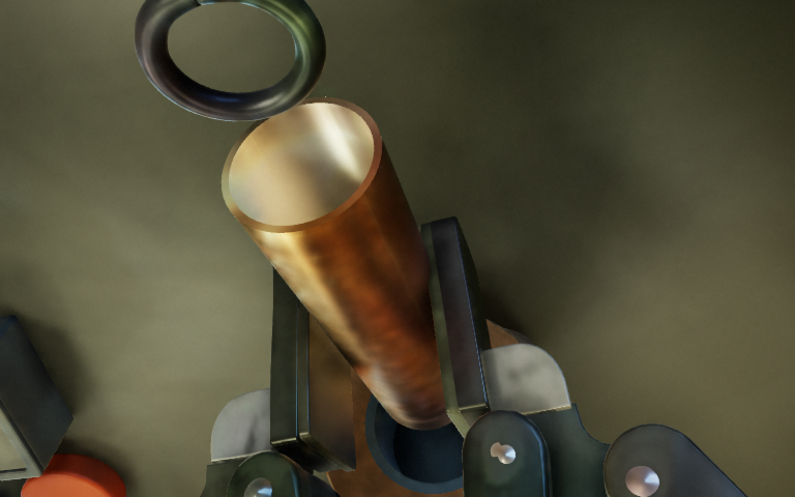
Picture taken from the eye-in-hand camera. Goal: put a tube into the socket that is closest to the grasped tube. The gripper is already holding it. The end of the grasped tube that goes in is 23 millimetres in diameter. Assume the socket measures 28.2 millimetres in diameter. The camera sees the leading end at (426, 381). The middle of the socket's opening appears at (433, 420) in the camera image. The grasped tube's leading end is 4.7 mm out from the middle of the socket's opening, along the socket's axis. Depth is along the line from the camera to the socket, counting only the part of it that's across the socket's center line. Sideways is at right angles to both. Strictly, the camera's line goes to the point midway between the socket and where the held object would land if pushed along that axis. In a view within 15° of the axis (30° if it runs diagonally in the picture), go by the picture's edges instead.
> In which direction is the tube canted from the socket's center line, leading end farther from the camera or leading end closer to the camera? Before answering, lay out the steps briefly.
Leading end at (426, 381)
50 mm back along its center line: (367, 277)
If it were straight, that would be at (377, 293)
The difference has a component of 19.1 px farther from the camera
At about 5.1 px/mm, that's 19.1 / 5.1 = 3.7 mm
Its back end leans asin(3.7 / 50) = 4° that way, so its leading end points closer to the camera
So: closer
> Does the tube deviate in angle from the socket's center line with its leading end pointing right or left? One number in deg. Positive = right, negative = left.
0
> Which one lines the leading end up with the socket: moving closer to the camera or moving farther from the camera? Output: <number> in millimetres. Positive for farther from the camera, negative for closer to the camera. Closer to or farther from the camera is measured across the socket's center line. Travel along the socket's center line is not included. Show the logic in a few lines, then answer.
Leading end at (426, 381), socket at (433, 420)
Gap along the axis ≈ 4.7 mm
Pushed straight in, it lands at (429, 387)
Its miss has a component of 29.8 px farther from the camera
Scale that way ≈ 4.14 px/mm
Offset = 29.8 / 4.14 = 7.2 mm
So: -7.2
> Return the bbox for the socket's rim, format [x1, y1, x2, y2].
[374, 361, 494, 483]
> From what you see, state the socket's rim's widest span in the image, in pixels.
123 px
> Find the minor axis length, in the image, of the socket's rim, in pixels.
119 px
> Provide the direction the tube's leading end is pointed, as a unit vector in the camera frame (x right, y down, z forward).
[0.24, 0.51, 0.82]
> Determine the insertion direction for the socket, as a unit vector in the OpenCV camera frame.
[0.20, 0.46, 0.86]
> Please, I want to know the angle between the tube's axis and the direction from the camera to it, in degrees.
24°
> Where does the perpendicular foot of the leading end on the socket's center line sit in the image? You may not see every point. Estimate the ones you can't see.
(430, 414)
